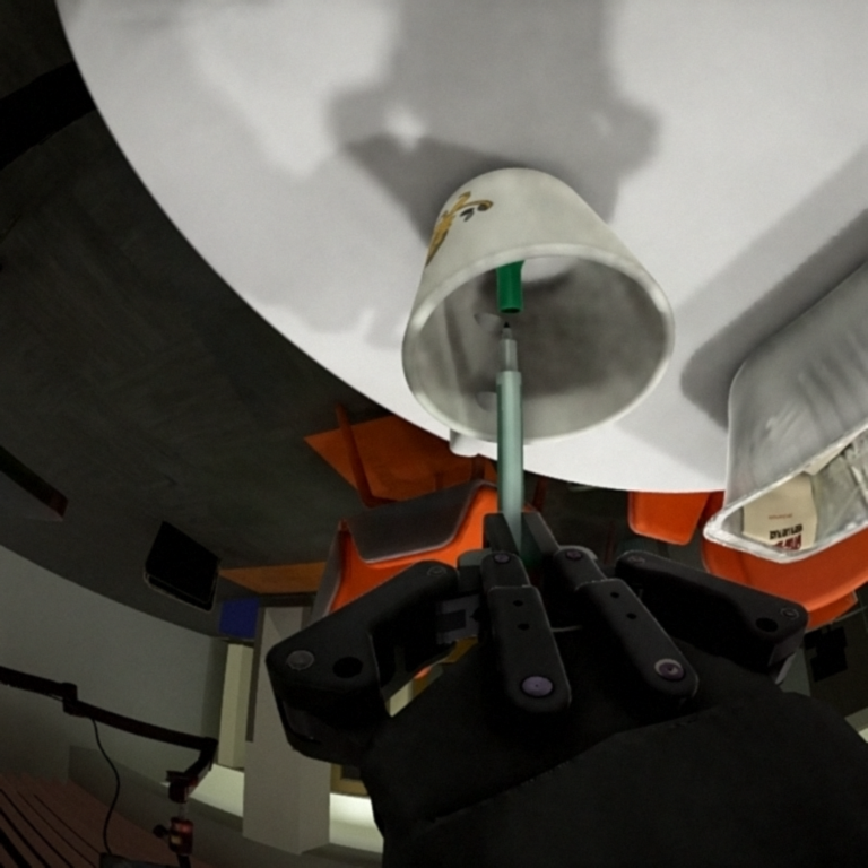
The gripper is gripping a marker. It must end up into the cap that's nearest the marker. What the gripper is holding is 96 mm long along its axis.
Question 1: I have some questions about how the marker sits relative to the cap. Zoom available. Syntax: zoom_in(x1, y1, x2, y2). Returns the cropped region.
zoom_in(450, 270, 570, 390)
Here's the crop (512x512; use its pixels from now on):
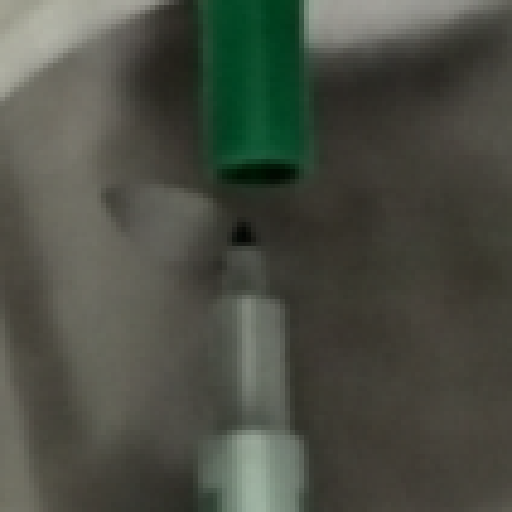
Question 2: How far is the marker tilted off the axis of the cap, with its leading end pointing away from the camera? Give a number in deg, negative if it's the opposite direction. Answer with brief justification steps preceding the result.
If it were straight, the marker would be seen about 73° from end-on
It's seen about 71° from end-on
Its rear end leans 73 - 71 = 2° towards the camera, so its leading end points away from the camera
=> 2
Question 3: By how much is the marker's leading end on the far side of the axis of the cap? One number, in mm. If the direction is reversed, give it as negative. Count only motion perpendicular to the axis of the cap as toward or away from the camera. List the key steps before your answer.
Leading end at x=242, y=221, cap at x=260, y=173
Gap along the axis ≈ 6.0 mm
Pushed straight in, it lands at x=239, y=162
Its miss has a component of 11.7 px towards the camera
Scale that way ≈ 3.35 px/mm
Offset = 11.7 / 3.35 = 3.5 mm
=> -3.5
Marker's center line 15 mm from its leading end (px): x=248, y=374
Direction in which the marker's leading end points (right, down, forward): [0.00, -1.00, 0.08]
